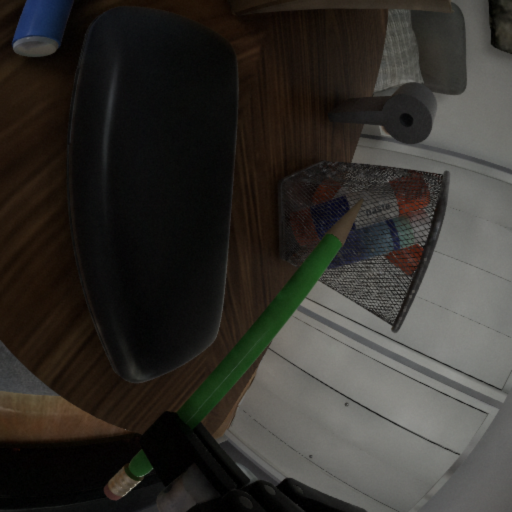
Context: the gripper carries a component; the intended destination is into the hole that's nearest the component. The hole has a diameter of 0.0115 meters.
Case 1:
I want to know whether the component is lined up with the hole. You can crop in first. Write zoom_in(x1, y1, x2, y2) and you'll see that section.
zoom_in(240, 90, 470, 320)
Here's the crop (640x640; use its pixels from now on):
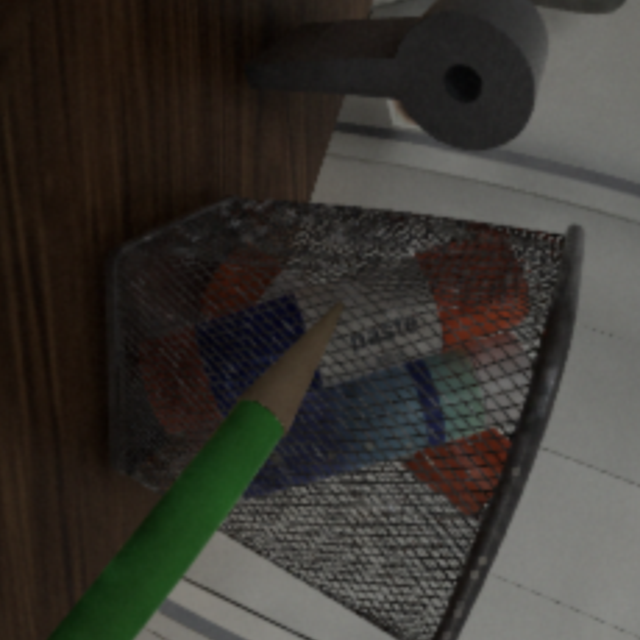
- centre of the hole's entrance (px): [462, 83]
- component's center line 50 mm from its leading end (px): [159, 553]
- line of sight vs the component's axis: 54 degrees
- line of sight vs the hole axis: 22 degrees
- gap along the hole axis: 114 mm
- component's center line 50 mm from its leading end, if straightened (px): [184, 537]
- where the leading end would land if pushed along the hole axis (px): [471, 81]
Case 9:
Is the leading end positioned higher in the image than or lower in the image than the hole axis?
higher
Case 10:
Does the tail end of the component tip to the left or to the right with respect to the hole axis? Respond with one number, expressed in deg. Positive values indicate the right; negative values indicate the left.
-3
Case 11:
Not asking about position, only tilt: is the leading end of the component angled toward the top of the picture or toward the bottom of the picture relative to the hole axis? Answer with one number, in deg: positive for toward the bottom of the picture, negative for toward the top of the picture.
-12
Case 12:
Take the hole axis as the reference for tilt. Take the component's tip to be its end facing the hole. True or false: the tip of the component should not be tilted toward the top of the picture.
True
